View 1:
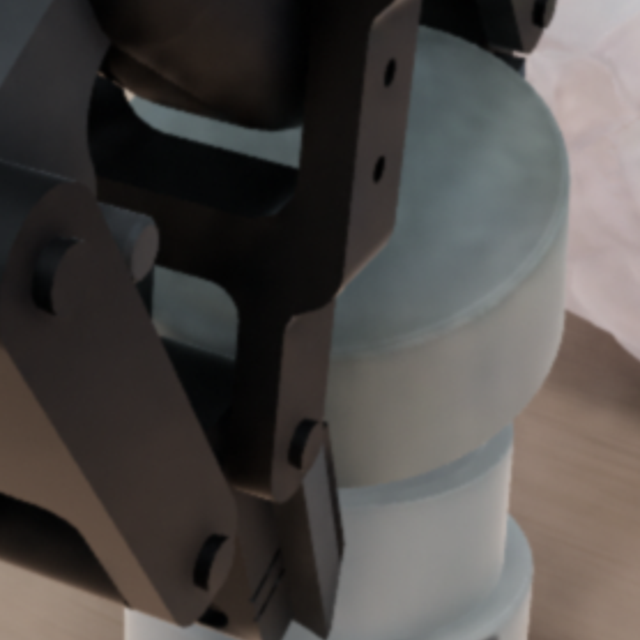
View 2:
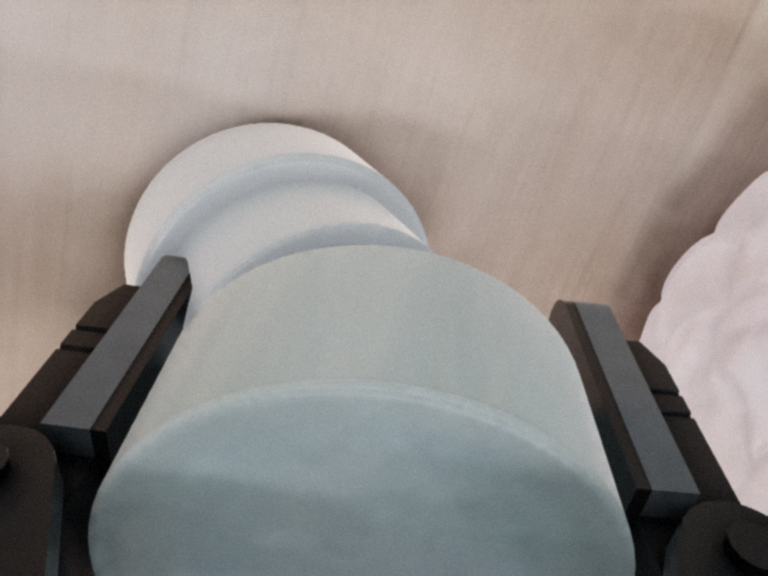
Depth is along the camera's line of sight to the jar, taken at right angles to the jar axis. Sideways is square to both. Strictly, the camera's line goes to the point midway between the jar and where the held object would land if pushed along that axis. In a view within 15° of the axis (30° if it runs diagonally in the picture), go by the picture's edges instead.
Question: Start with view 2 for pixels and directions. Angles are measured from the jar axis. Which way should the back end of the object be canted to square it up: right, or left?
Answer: It should be canted right.
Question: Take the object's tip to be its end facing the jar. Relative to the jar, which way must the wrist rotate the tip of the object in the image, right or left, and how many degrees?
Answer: Left, 25 degrees
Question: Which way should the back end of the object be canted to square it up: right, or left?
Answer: It should be canted right.
